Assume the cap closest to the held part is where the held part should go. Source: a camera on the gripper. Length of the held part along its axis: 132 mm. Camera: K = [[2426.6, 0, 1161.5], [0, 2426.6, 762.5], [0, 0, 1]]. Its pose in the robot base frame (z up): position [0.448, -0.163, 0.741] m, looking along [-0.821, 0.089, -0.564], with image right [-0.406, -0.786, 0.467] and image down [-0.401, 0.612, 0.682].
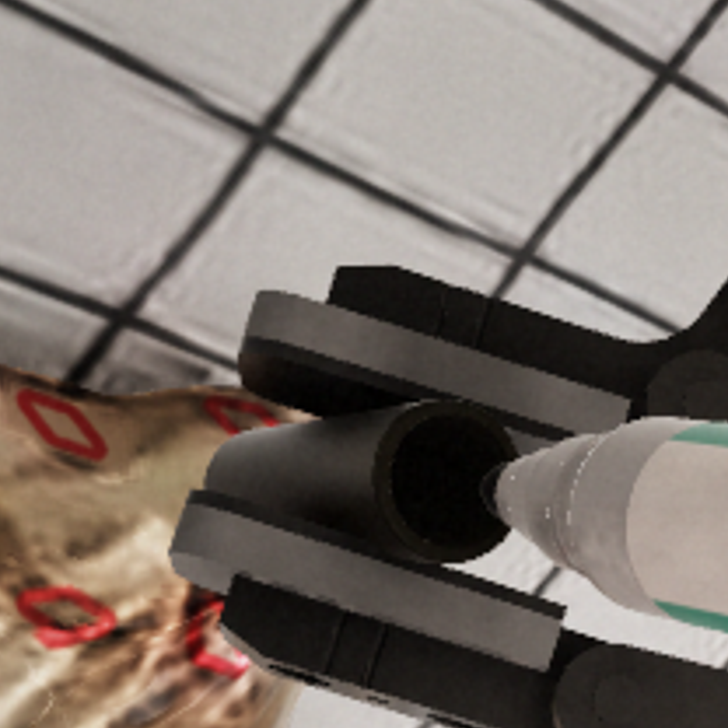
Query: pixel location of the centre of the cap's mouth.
(453, 481)

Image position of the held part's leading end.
(485, 487)

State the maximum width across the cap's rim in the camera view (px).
135 px

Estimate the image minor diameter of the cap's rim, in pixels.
121 px

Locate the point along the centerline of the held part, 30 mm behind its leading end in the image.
(667, 517)

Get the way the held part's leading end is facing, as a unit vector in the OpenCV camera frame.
[-0.68, -0.16, 0.71]

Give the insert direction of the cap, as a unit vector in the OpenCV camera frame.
[-0.69, -0.05, 0.72]

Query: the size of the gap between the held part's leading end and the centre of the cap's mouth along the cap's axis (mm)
23 mm

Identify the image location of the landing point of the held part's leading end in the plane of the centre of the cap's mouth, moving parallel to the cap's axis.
(367, 493)

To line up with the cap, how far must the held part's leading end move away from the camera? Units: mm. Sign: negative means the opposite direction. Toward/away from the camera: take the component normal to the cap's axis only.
9

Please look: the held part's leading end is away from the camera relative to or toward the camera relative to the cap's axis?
toward

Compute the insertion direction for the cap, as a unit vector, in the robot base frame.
[-0.29, 0.58, -0.77]

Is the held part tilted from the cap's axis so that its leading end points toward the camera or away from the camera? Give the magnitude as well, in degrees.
away, 1 deg

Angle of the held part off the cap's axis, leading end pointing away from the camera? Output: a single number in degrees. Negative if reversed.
1

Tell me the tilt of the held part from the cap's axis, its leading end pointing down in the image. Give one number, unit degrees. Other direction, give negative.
-6

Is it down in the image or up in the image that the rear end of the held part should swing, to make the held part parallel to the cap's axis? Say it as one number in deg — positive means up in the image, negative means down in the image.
6

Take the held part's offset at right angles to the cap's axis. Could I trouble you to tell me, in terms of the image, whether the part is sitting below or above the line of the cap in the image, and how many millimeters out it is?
Below, 1 mm

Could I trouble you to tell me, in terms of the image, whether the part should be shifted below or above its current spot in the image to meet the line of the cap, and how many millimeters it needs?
Above, 1 mm

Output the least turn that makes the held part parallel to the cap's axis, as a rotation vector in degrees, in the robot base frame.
[5, 3, 0]
